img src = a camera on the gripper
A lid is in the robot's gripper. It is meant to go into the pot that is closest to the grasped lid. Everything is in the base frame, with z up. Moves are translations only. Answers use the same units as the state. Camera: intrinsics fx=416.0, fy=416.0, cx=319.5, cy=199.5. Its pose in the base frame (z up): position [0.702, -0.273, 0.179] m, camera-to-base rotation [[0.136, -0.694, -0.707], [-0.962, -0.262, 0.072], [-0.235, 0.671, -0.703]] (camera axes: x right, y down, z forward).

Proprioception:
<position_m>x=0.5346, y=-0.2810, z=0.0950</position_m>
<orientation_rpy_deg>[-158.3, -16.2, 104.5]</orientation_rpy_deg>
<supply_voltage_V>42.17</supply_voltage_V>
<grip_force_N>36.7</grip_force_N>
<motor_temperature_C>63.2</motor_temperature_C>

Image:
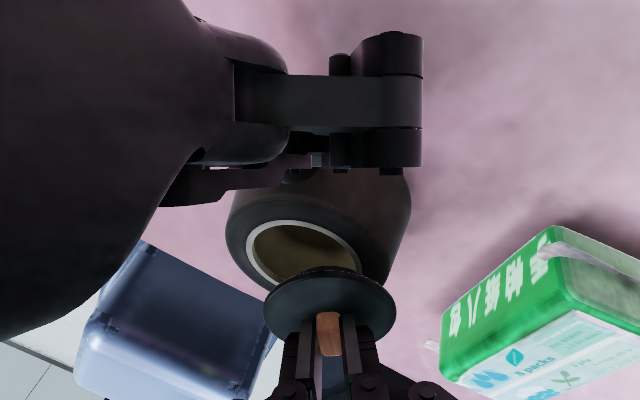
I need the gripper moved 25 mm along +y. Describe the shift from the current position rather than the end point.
x=0.0000, y=0.0250, z=0.0000

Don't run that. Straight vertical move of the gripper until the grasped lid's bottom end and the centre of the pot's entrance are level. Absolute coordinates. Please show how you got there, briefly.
Now at x=0.5346, y=-0.2810, z=0.0950
Move by x=0.0000, y=0.0000, z=-0.0138
x: 0.5346 + 0.0000 = 0.5346
y: -0.2810 + 0.0000 = -0.2810
z: 0.0950 - 0.0138 = 0.0812
So: x=0.5346, y=-0.2810, z=0.0812

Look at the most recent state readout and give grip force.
36.7 N
